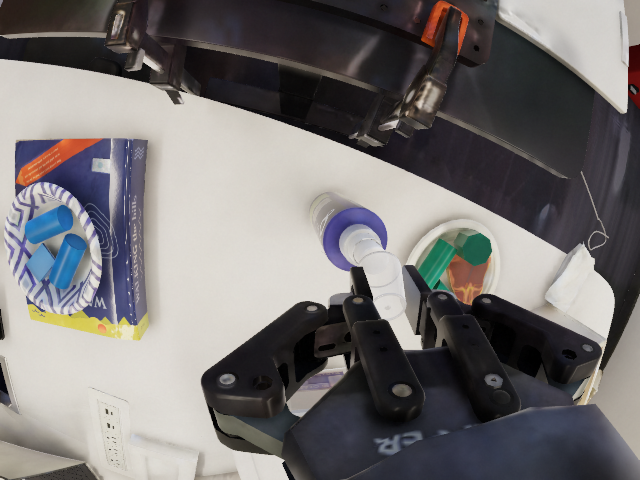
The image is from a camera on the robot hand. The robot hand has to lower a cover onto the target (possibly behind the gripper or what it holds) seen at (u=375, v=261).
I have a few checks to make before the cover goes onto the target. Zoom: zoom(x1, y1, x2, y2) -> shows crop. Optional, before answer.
zoom(320, 220, 430, 330)
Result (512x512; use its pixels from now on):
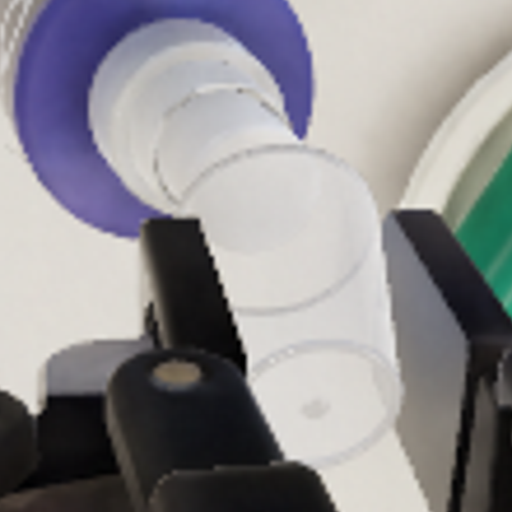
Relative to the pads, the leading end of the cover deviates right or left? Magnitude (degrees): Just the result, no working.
0°
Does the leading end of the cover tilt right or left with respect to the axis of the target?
Right
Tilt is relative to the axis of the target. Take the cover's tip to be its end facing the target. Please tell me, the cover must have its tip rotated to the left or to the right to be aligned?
To the left.
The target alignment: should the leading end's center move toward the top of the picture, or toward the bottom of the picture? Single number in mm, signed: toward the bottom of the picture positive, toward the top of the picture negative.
-1
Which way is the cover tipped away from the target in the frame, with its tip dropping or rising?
rising
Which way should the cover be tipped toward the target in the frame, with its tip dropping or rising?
dropping
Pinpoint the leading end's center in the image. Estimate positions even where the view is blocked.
(272, 231)
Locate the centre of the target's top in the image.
(257, 192)
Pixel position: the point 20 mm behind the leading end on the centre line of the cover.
(298, 339)
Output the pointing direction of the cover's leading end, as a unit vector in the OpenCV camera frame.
[0.00, -0.52, 0.85]
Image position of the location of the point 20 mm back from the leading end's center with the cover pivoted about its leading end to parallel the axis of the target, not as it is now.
(323, 290)
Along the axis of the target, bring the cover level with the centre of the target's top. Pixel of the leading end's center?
(244, 198)
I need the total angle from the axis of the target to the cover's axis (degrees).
19
